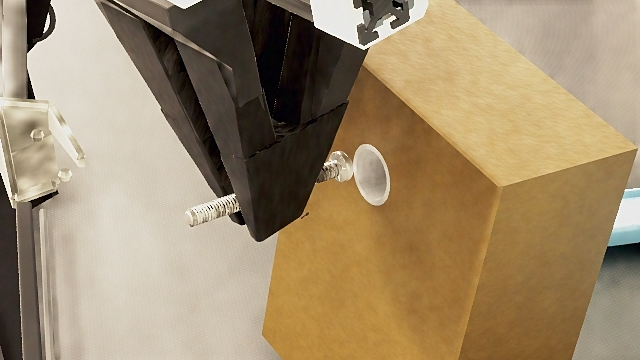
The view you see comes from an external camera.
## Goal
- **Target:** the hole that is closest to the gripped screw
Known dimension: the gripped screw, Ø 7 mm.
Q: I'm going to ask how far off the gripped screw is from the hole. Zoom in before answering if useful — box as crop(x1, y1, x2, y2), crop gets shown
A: crop(300, 110, 420, 230)
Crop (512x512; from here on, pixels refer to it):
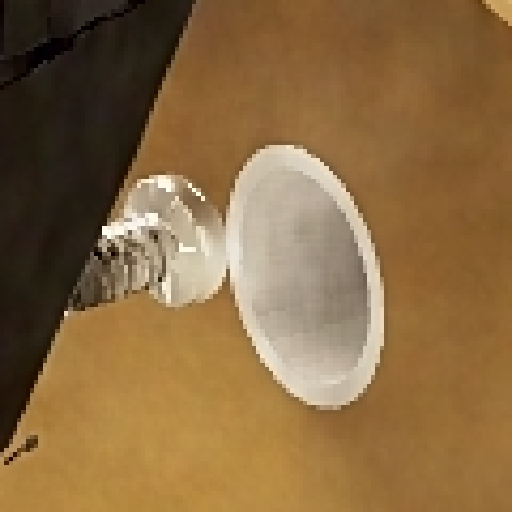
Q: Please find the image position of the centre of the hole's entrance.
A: (304, 276)
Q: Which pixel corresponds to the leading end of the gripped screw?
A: (201, 230)
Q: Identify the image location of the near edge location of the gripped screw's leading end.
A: (238, 221)
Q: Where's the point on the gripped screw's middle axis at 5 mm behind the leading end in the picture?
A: (126, 256)
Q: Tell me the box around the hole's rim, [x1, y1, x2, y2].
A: [240, 168, 369, 384]
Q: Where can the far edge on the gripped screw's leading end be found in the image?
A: (166, 240)
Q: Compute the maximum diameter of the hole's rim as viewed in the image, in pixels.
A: 222
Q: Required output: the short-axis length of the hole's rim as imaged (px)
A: 120
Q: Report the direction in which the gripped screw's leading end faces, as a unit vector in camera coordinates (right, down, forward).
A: [0.79, -0.27, 0.54]
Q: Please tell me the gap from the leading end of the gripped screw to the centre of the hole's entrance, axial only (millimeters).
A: 3
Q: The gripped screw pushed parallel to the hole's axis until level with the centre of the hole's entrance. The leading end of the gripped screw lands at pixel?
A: (241, 220)
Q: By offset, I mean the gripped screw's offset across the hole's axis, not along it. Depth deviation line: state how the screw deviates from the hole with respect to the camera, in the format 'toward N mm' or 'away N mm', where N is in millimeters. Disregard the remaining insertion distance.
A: away 4 mm
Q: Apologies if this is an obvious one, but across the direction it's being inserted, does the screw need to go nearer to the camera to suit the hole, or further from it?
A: nearer
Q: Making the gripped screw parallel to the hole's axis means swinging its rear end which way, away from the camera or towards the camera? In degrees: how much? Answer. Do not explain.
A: 2 degrees away
